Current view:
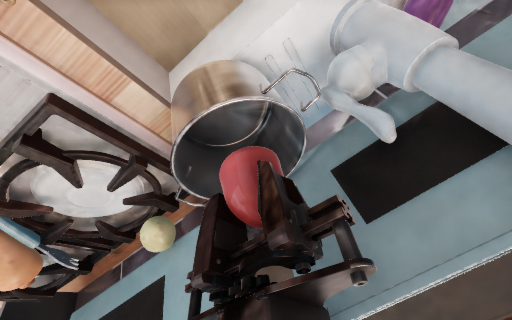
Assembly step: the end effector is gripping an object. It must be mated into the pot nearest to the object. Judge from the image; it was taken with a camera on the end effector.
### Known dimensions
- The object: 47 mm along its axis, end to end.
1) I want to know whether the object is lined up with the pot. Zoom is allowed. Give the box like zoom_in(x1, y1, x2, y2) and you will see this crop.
zoom_in(90, 50, 320, 280)
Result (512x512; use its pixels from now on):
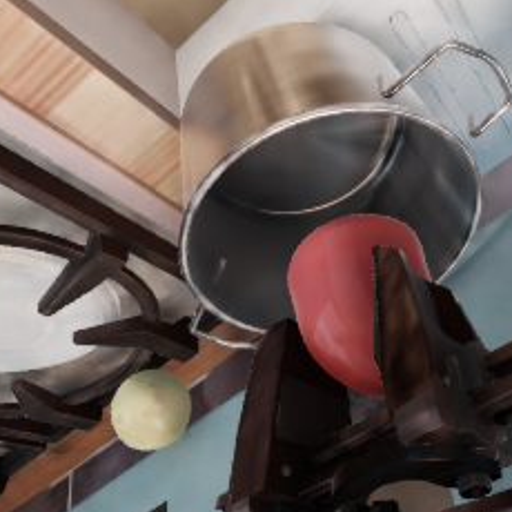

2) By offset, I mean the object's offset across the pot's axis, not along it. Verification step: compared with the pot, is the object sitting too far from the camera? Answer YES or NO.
YES

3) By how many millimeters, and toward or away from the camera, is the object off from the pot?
4.4 mm away from the camera.

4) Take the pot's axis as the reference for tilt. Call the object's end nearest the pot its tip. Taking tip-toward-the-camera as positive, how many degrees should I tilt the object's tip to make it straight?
-4 degrees

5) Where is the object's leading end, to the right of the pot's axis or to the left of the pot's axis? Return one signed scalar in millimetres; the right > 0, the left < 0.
0.6

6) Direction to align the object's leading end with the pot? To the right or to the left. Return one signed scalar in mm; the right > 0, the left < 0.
-0.6

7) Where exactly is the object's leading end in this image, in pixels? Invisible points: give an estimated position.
[349, 258]

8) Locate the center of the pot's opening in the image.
[341, 244]

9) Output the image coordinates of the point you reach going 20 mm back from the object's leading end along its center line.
[368, 311]

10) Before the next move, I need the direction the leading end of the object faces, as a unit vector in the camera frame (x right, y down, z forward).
[-0.30, -0.73, 0.62]

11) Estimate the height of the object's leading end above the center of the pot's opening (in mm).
2.5 mm

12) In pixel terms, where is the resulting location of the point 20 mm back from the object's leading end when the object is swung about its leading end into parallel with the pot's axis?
[368, 308]

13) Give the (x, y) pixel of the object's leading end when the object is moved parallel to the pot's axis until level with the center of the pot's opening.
[347, 253]

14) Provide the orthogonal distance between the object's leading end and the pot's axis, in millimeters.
4.5 mm
